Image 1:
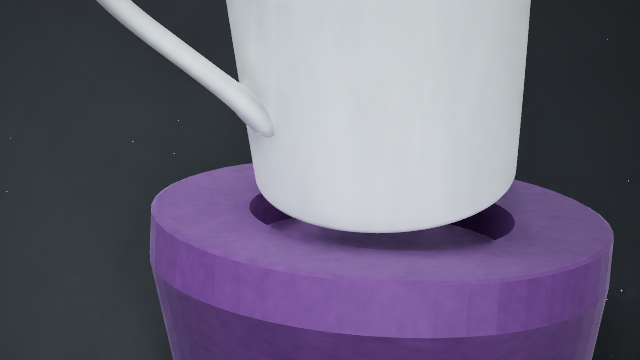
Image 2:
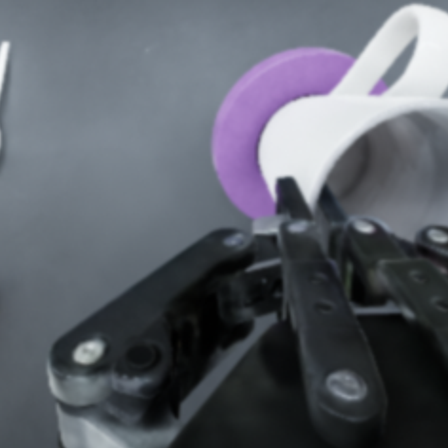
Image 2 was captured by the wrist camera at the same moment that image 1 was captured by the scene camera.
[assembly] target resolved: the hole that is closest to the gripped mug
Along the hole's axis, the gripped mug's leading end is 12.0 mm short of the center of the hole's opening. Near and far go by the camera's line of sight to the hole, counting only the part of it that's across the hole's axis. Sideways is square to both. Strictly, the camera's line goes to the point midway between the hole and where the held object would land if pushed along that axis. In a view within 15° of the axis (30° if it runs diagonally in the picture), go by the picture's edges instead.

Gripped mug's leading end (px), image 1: (385, 171)
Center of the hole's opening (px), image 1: (381, 212)
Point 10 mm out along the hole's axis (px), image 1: (384, 176)
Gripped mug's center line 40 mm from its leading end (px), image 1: (380, 31)
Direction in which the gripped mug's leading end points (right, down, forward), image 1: [0.05, 0.89, 0.46]
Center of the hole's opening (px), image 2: (309, 146)
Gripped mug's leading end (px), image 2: (313, 151)
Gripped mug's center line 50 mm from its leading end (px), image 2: (342, 170)
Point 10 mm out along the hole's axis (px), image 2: (315, 153)
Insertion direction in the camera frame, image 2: [-0.18, -0.34, 0.92]
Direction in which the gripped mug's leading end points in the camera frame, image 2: [-0.08, -0.12, 0.99]
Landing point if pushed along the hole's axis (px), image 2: (306, 143)
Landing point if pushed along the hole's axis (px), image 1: (382, 215)
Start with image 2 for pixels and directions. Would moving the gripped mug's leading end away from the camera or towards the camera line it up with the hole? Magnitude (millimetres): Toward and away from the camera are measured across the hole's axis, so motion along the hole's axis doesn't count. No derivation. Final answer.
Away, 3.2 mm
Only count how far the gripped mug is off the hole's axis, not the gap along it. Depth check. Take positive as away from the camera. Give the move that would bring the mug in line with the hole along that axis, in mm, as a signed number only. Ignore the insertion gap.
+3.2
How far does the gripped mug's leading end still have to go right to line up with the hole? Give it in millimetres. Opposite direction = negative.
0.3
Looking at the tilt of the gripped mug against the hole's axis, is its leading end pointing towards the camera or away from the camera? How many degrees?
Away, 14°
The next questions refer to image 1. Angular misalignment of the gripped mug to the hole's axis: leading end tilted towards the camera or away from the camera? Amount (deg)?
Away, 13°
